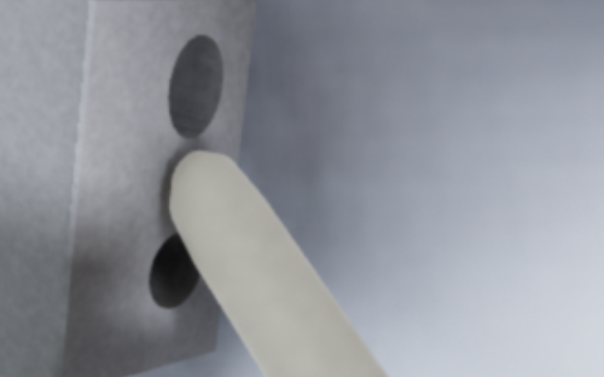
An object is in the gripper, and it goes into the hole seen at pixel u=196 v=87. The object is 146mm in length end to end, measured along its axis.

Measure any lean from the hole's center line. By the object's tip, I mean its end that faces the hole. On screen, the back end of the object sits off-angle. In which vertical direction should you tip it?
Up
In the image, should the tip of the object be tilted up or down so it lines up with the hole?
down
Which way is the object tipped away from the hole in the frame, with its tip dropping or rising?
rising
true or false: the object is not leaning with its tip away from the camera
false
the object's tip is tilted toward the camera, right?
no
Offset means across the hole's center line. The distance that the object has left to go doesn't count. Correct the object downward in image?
No
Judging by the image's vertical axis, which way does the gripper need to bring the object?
Up
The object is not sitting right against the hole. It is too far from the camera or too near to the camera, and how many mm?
Too far from the camera, by 1.0 mm.
